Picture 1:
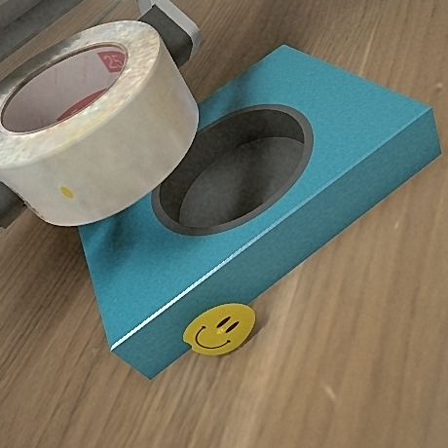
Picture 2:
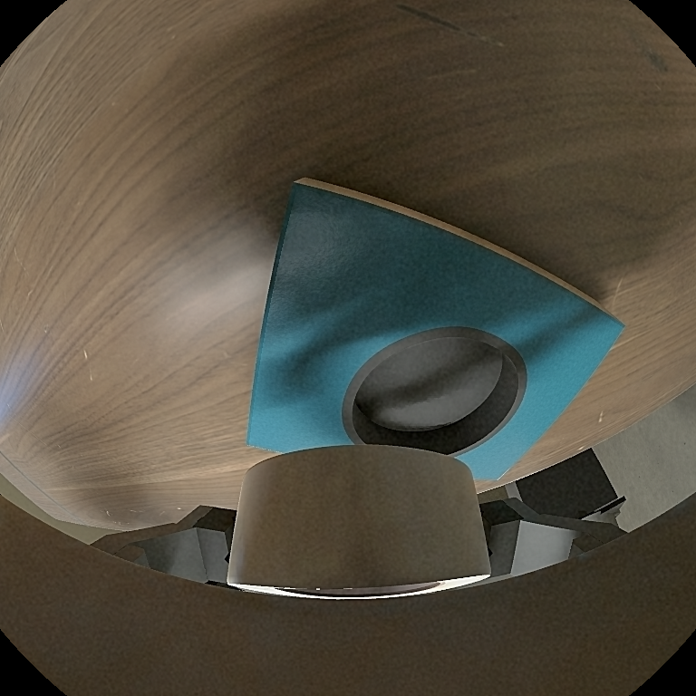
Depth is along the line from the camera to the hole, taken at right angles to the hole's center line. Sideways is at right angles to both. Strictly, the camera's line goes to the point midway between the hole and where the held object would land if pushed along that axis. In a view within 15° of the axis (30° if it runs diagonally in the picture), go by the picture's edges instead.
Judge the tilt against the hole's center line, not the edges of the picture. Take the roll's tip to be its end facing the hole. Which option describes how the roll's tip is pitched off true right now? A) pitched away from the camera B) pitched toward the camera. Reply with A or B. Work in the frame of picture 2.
B

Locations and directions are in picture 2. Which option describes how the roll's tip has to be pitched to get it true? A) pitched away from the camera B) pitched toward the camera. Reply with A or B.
A

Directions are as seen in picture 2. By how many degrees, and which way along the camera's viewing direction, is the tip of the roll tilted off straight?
7° toward the camera

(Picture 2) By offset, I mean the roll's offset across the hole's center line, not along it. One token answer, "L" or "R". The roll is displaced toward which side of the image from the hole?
L

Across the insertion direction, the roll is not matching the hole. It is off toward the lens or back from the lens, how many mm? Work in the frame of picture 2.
Toward the lens, 10.5 mm.
